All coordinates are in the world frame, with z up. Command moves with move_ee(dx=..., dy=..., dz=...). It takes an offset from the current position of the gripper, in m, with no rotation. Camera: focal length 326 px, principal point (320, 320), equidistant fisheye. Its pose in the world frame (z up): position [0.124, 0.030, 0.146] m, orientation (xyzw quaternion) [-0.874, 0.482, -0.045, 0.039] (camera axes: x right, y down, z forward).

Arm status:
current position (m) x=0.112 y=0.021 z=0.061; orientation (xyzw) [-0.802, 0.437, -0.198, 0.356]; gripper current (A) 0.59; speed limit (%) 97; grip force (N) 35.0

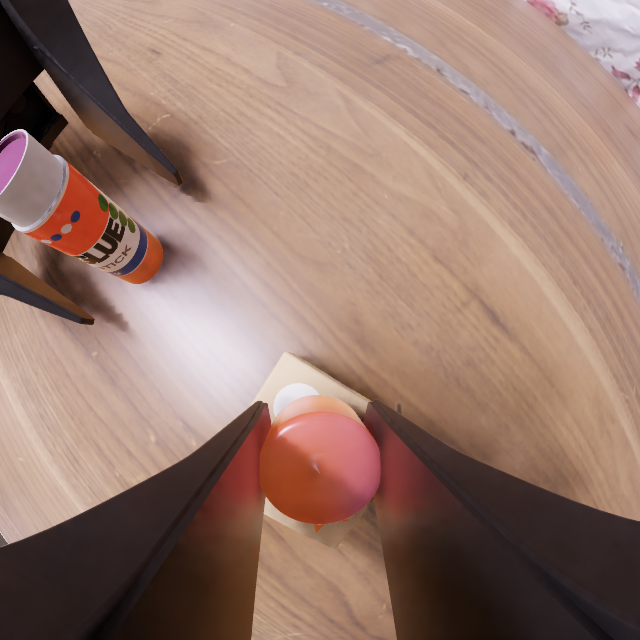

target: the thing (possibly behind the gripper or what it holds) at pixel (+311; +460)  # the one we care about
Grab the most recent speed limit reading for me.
97%
